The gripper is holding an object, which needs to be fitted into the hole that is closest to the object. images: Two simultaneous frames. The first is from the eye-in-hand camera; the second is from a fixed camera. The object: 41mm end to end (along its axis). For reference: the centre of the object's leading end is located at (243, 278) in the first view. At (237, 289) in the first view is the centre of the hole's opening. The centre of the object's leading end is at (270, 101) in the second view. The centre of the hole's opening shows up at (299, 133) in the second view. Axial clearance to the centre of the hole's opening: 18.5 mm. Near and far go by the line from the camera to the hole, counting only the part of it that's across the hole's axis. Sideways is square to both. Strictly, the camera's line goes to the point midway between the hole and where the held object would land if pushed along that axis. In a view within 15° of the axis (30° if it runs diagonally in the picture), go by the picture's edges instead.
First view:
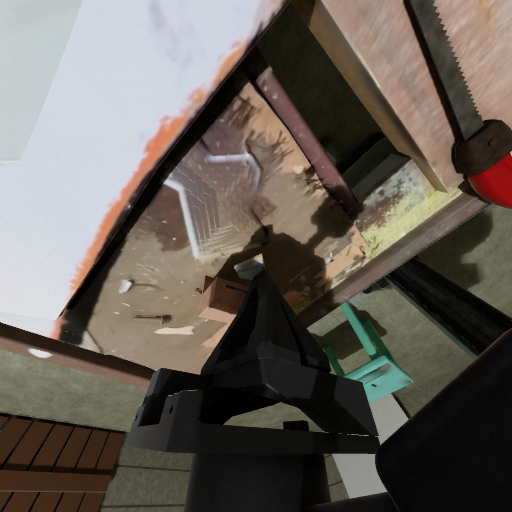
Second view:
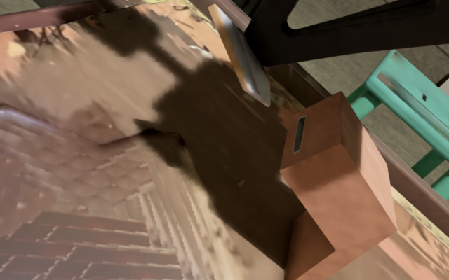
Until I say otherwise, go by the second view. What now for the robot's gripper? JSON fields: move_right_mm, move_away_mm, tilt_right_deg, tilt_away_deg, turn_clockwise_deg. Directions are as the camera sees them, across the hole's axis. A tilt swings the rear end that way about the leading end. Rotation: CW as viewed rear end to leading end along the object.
{"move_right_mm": 2.4, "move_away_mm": 3.1, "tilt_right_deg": -2, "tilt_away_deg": 11, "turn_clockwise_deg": 0}
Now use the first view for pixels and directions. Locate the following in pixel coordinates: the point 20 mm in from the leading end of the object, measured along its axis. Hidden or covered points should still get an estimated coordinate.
(250, 268)
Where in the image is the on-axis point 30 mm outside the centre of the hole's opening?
(253, 274)
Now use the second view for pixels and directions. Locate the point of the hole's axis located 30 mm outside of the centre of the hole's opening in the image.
(257, 70)
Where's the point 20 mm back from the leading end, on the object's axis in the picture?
(243, 58)
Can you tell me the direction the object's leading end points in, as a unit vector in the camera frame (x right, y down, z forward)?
[0.51, 0.70, 0.50]
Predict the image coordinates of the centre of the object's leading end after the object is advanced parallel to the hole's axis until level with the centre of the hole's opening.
(296, 139)
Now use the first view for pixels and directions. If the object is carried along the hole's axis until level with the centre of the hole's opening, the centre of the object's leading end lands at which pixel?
(234, 287)
